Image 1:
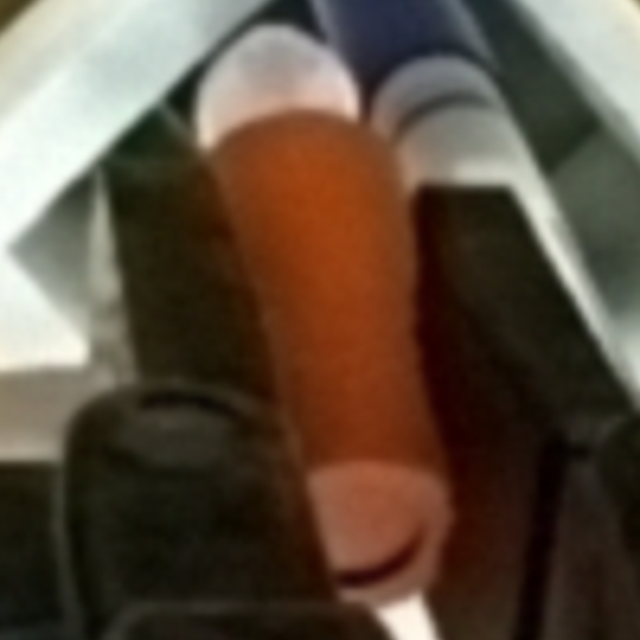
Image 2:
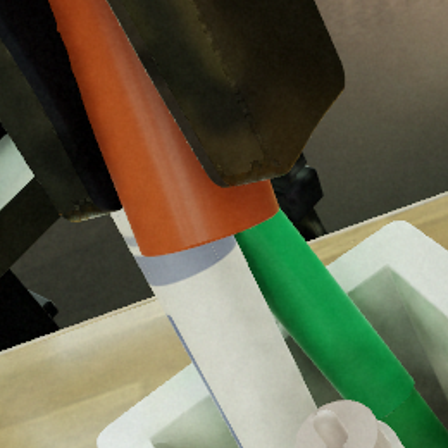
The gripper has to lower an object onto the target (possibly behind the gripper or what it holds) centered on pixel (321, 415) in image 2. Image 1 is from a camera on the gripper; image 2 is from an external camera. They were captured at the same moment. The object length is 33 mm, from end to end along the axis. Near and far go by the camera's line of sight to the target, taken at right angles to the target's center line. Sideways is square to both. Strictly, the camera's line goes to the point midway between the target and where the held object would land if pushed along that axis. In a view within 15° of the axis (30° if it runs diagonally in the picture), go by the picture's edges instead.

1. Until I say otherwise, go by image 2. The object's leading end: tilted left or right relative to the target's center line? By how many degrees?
left, 12°
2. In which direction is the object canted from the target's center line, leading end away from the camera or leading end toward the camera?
toward
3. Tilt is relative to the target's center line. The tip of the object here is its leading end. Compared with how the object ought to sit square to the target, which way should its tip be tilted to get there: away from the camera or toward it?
Away from the camera
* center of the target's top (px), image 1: [279, 122]
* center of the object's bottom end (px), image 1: [295, 196]
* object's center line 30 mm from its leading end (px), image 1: [348, 506]
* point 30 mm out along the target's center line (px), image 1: [300, 194]
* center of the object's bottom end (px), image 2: [211, 233]
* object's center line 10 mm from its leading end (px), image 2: [177, 139]
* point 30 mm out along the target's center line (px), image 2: [214, 243]
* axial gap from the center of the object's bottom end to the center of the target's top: 31.6 mm
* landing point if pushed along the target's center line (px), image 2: [324, 415]
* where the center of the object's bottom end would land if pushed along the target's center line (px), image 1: [273, 120]
